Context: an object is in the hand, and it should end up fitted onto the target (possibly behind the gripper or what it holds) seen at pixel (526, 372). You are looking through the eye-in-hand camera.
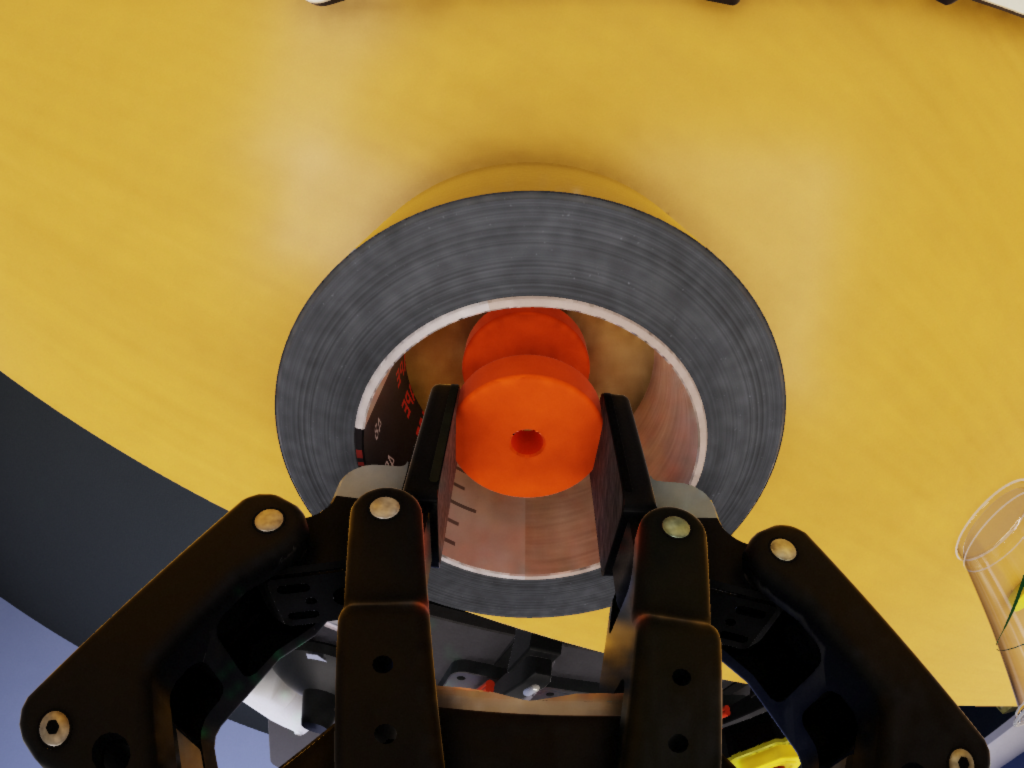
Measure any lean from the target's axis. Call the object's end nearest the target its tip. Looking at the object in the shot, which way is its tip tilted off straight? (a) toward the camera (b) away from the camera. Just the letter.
a

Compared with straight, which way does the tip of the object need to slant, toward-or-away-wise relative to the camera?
Away from the camera

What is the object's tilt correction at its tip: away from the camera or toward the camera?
The tip needs 2.6° away from the camera.
